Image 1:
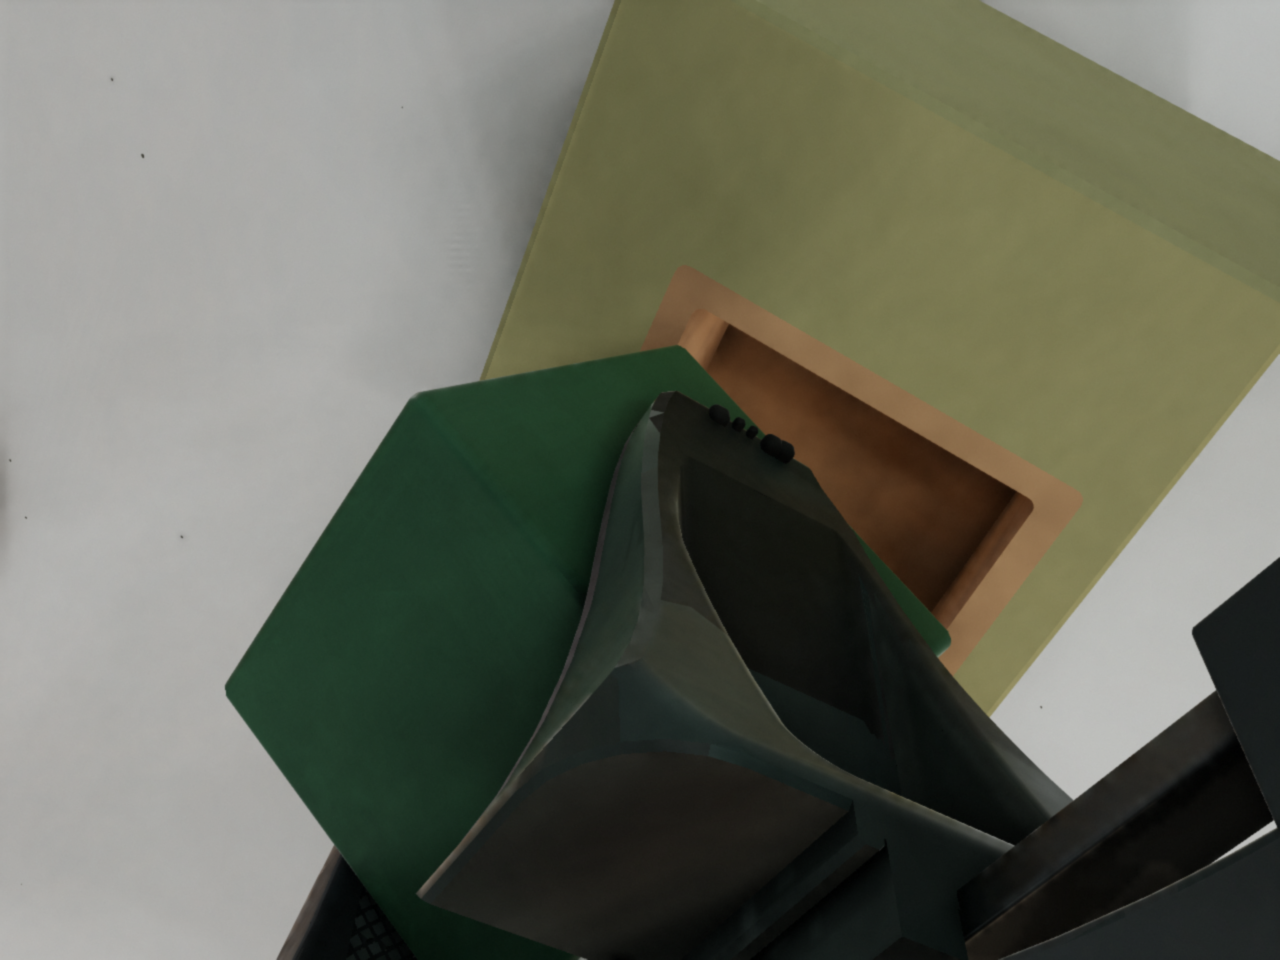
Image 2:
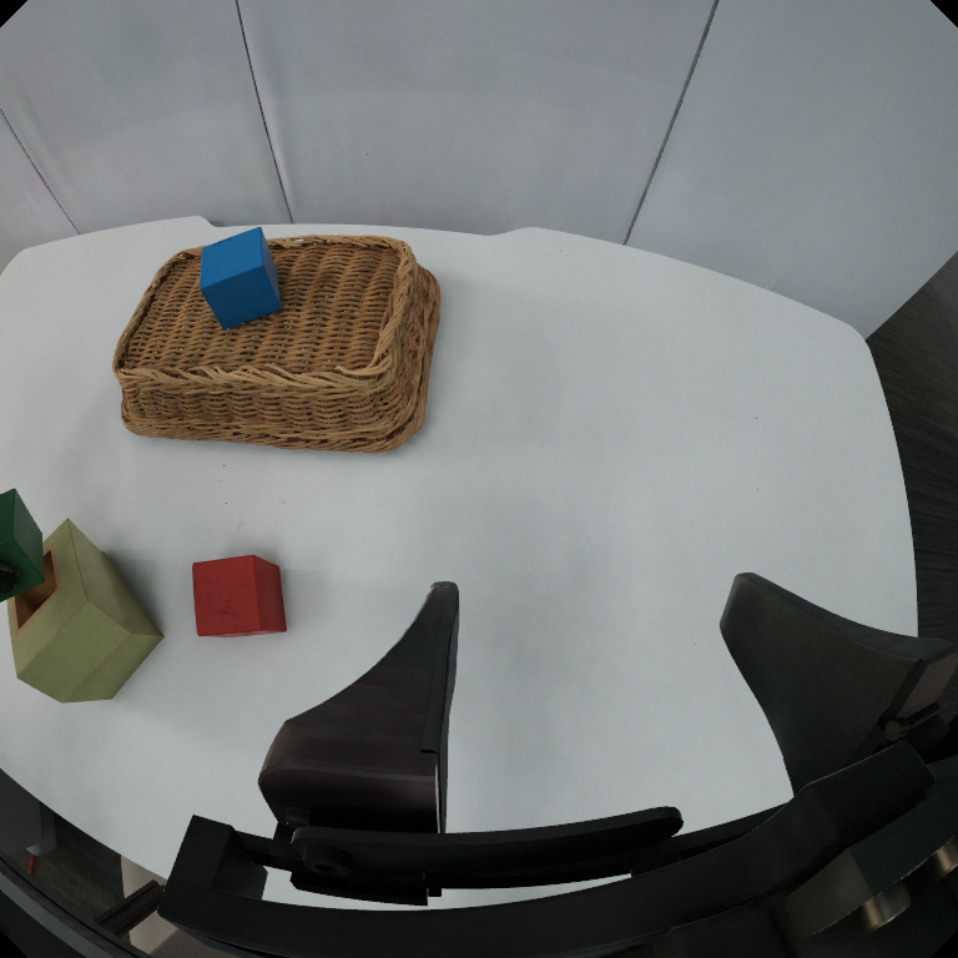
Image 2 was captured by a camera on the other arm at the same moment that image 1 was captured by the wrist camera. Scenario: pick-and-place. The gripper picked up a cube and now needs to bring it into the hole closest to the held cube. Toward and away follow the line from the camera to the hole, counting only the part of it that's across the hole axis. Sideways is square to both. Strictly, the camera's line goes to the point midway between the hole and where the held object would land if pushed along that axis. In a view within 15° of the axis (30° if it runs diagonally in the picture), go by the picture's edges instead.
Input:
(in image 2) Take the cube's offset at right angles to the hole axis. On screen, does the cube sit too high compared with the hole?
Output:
Yes

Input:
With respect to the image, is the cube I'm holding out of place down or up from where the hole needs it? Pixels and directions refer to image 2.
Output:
up

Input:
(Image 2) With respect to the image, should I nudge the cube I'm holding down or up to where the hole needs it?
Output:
down

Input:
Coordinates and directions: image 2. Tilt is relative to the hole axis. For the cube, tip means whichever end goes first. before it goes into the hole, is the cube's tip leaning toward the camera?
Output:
no

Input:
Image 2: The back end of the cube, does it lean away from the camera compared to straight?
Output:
No

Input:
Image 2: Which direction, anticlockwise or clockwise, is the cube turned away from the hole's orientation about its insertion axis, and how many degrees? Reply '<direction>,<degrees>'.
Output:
clockwise,9

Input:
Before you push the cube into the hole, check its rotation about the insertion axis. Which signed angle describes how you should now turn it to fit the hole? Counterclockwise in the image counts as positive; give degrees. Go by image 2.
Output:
+9°

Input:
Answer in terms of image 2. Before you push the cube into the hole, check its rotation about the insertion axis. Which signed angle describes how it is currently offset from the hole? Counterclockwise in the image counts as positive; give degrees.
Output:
-9°

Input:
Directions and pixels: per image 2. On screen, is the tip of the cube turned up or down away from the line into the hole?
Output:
down

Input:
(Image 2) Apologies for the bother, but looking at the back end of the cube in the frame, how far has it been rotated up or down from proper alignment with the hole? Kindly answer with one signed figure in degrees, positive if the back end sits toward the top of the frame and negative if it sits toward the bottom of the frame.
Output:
+9°

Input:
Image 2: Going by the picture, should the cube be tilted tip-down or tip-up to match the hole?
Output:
tip-up
